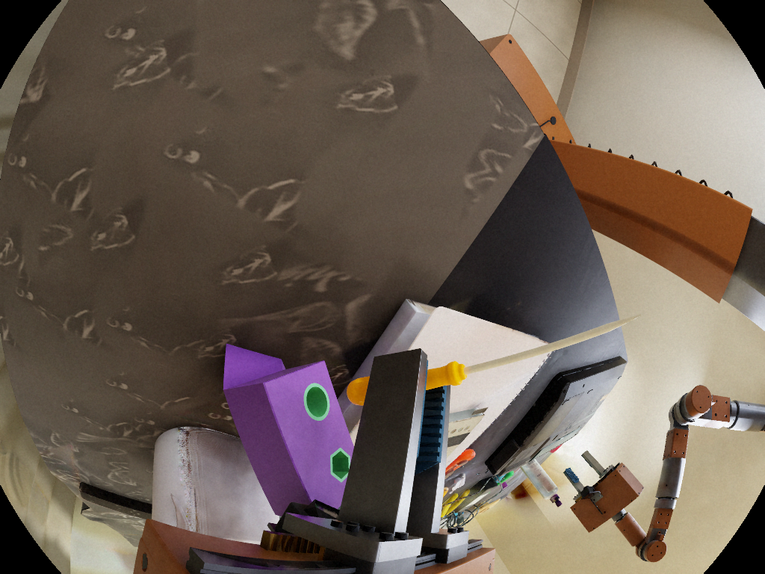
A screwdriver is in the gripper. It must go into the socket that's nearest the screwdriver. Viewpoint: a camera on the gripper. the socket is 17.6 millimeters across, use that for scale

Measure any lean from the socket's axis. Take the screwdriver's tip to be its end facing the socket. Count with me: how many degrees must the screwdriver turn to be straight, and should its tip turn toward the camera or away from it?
4 degrees, toward the camera.
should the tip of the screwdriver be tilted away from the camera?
no
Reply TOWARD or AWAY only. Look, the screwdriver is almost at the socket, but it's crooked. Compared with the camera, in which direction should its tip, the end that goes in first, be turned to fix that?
TOWARD
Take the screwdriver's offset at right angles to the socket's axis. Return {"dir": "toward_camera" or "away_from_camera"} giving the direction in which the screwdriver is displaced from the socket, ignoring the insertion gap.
{"dir": "toward_camera"}
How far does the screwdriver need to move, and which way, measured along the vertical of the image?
1.7 mm toward the bottom
